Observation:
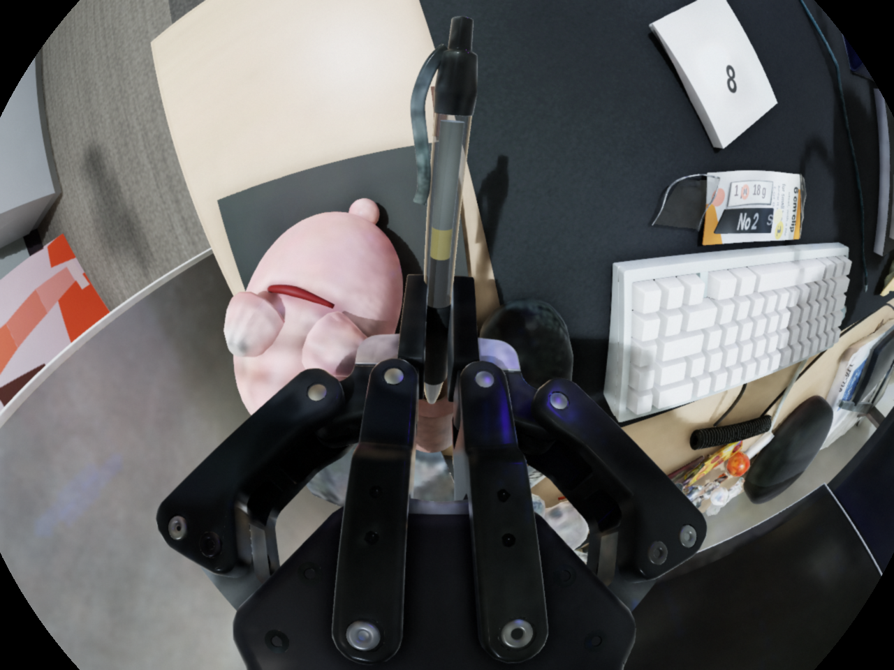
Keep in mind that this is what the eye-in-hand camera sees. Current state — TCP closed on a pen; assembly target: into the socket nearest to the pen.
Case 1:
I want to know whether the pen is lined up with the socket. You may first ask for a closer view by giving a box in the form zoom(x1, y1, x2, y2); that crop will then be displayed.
zoom(370, 350, 510, 490)
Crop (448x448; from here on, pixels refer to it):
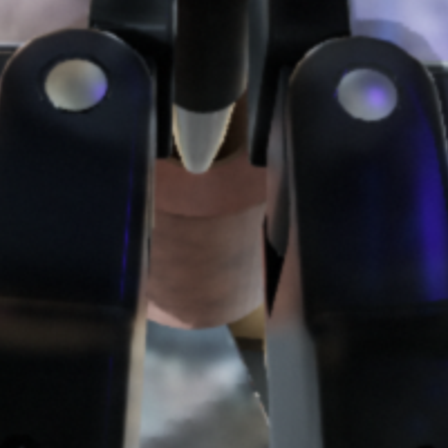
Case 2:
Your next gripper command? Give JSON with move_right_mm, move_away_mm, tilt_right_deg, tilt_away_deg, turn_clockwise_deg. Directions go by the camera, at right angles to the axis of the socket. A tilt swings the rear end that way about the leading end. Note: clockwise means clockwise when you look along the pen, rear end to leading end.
{"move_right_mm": 0.0, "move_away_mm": 9.6, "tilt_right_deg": -1, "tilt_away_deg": -7, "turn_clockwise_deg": 0}
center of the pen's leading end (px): (196,163)
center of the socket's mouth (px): (198,119)
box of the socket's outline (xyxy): [146, 76, 251, 164]
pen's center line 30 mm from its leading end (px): (207,11)
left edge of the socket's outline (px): (146,116)
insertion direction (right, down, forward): [-0.06, 0.66, 0.75]
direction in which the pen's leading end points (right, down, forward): [-0.08, 0.75, 0.65]
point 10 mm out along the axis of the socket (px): (200,80)
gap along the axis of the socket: 3 mm
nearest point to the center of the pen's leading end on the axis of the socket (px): (199,107)
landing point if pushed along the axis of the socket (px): (196,174)
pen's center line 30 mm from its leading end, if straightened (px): (202,35)
